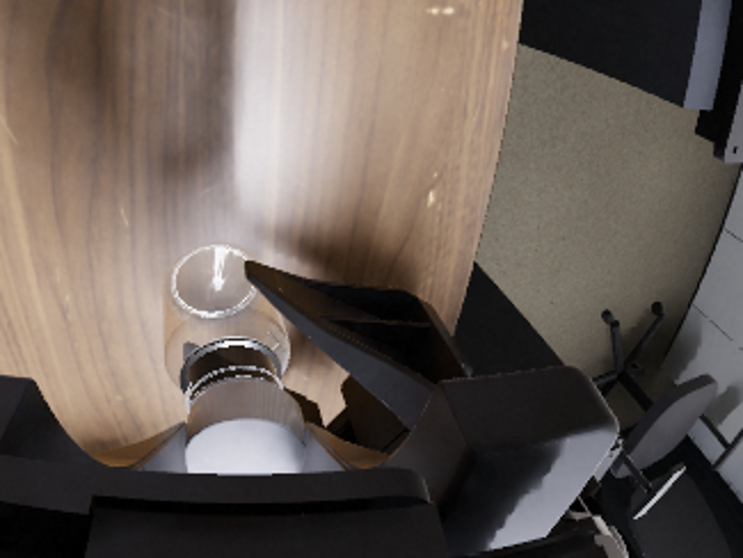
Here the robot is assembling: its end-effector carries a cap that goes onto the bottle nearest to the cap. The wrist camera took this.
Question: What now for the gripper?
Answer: Tilt the cap's back end 7 degrees right and 9 degrees away from the camera, pivoting on its leading end. Shift the cap 2.6 mm left. Then guide it straight on.

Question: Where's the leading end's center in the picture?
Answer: (247, 423)

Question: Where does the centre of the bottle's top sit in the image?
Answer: (237, 413)

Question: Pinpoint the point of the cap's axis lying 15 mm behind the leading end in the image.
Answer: (248, 456)

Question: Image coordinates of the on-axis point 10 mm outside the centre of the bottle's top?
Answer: (242, 437)

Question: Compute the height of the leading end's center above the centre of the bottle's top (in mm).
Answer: 4.4 mm

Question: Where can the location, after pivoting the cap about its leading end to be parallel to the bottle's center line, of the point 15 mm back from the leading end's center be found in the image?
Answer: (255, 459)

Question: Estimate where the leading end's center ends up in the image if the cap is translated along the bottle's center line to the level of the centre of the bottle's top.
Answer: (245, 413)

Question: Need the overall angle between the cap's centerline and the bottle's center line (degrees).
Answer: 11 degrees
